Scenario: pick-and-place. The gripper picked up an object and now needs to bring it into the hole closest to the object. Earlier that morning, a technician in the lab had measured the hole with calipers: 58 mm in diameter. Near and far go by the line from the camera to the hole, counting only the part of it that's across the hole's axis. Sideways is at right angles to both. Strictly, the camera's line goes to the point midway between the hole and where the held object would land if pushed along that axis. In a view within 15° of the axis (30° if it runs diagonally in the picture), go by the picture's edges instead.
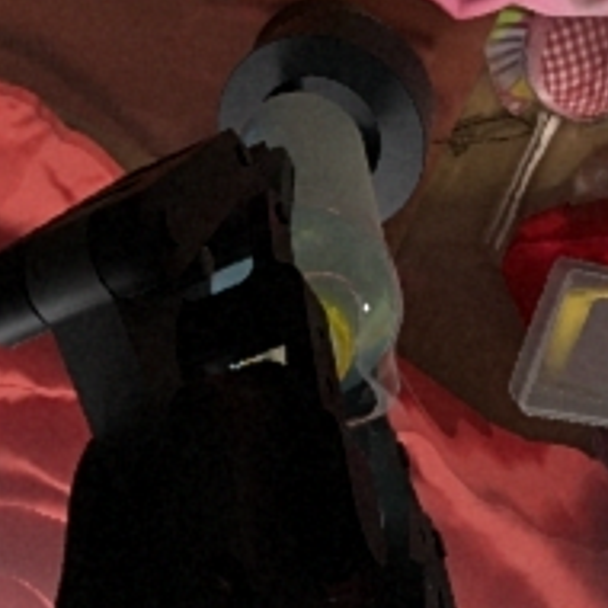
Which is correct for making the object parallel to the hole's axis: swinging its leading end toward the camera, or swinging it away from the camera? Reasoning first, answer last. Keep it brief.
Leading end at (298, 151)
50 mm back along its center line: (298, 208)
If it were straight, that would be at (255, 219)
The difference has a component of 28.7 px toward the camera
At about 2.45 px/mm, that's 28.7 / 2.45 = 11.7 mm
Its back end leans asin(11.7 / 50) = 14° that way, so its leading end points away from the camera
So: toward
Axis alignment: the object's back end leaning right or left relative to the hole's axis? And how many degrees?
12° right
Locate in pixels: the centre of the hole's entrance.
(316, 138)
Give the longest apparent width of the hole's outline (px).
132
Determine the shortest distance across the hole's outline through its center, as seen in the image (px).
114
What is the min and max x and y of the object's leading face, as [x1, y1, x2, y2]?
[236, 91, 360, 210]
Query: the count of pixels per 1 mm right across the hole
2.3
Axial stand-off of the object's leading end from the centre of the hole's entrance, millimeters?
Can't tell exactly from this far: roughly 0 to 28 mm. A closer look would help.
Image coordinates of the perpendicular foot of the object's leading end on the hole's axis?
(303, 159)
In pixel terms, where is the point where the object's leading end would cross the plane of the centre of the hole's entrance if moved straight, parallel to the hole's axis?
(311, 130)
